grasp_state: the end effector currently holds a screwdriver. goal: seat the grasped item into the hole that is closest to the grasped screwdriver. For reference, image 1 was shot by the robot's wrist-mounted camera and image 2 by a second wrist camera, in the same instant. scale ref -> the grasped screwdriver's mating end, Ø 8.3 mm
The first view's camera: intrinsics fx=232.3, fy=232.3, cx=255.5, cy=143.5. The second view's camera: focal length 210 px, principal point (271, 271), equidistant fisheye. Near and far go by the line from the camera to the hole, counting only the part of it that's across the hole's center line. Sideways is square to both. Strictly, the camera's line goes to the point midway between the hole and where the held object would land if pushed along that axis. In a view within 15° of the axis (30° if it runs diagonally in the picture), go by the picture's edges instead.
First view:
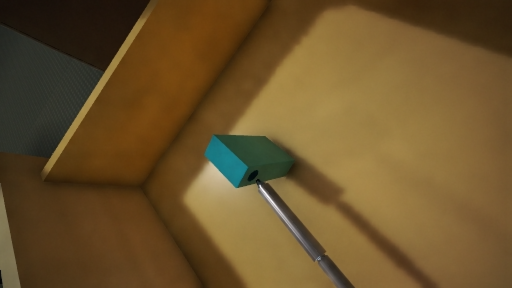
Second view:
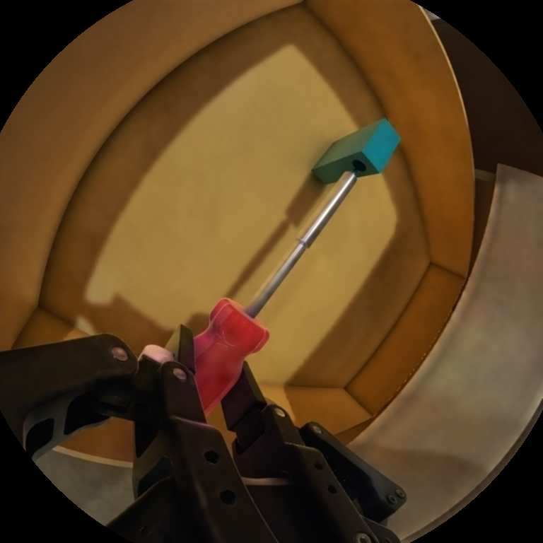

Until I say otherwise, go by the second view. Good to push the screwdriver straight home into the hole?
No. Swing the screwdriver's back end 7° to the far side, pivoting on its leading end. Then push it straight in.
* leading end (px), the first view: (256, 179)
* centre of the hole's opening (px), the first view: (252, 175)
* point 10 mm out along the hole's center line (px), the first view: (263, 186)
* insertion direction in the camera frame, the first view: [-0.67, -0.56, 0.49]
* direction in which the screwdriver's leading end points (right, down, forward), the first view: [-0.58, -0.61, 0.54]
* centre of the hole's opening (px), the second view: (359, 165)
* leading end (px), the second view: (355, 169)
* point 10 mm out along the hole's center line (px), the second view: (351, 177)
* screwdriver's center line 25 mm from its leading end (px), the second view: (334, 198)
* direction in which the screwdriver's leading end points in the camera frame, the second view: [0.60, -0.80, 0.08]
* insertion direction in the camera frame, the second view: [0.58, -0.81, -0.04]
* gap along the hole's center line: 0.0034 m
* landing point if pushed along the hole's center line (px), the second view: (358, 165)
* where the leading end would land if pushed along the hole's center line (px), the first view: (253, 176)
